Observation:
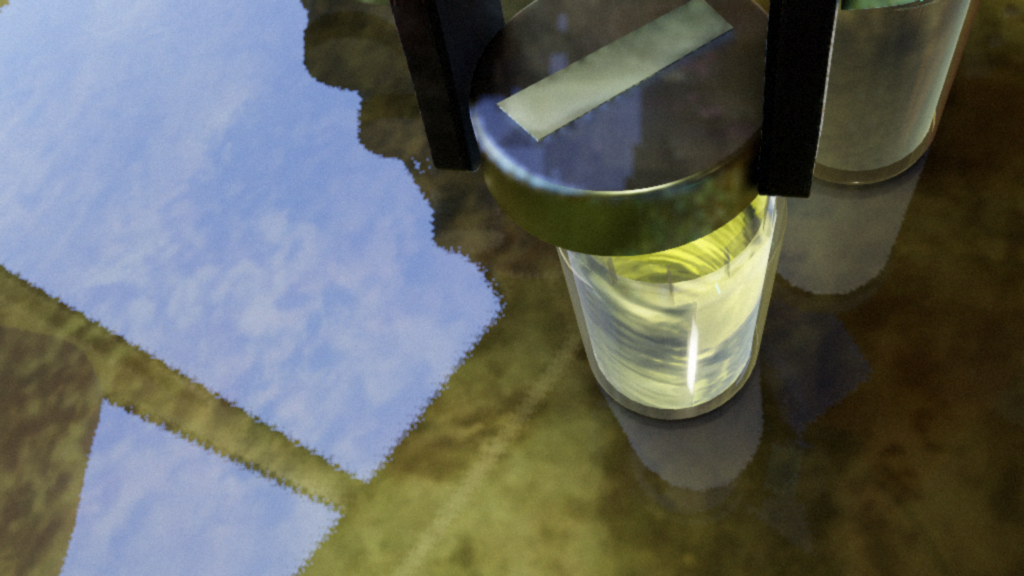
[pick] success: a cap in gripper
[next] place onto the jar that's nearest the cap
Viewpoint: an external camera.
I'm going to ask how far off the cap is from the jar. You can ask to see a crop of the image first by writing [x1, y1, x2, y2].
[410, 0, 910, 500]
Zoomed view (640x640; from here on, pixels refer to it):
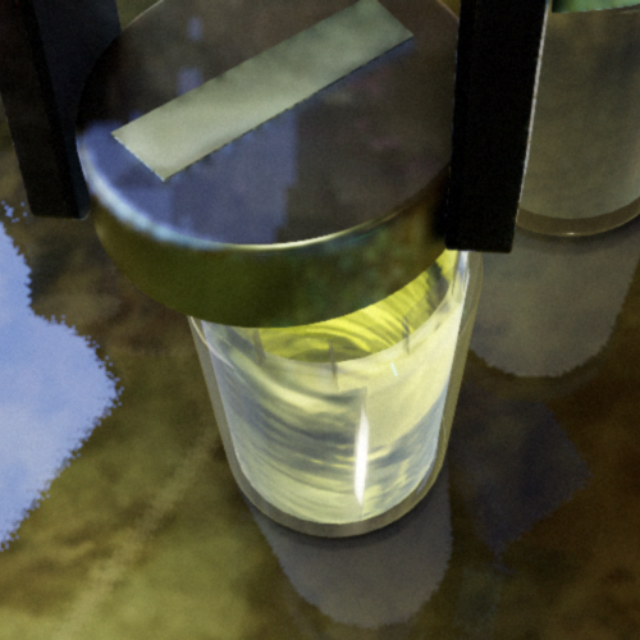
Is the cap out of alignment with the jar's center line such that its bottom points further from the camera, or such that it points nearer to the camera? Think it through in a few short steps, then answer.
Bottom at [277, 171]
10 mm back along its center line: [270, 110]
If it were straight, that would be at [268, 118]
The difference has a component of 7.6 px further from the camera
At about 7.11 px/mm, that's 7.6 / 7.11 = 1.1 mm
Its top leans asin(1.1 / 10) = 6° that way, so its bottom points nearer to the camera
Final answer: nearer
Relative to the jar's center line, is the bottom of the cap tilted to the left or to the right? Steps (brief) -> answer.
Bottom at [277, 171]
10 mm back along its center line: [270, 110]
If it were straight, that would be at [268, 118]
The difference has a component of 3.3 px to the right
At about 9.09 px/mm, that's 3.3 / 9.09 = 0.4 mm
Its top leans asin(0.4 / 10) = 2° that way, so its bottom points to the left
Final answer: left
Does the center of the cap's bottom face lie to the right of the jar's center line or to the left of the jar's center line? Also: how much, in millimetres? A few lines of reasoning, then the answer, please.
Bottom at [277, 171], jar at [322, 216]
Gap along the axis ≈ 16.6 mm
Pushed straight on, it lands at [291, 245]
Its miss has a component of 35.6 px to the left
Scale that way ≈ 7.63 px/mm
Offset = 35.6 / 7.63 = 4.7 mm
Final answer: left, 4.7 mm
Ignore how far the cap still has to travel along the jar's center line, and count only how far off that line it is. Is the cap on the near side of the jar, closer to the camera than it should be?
Yes
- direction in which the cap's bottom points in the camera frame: [0.20, 0.53, 0.83]
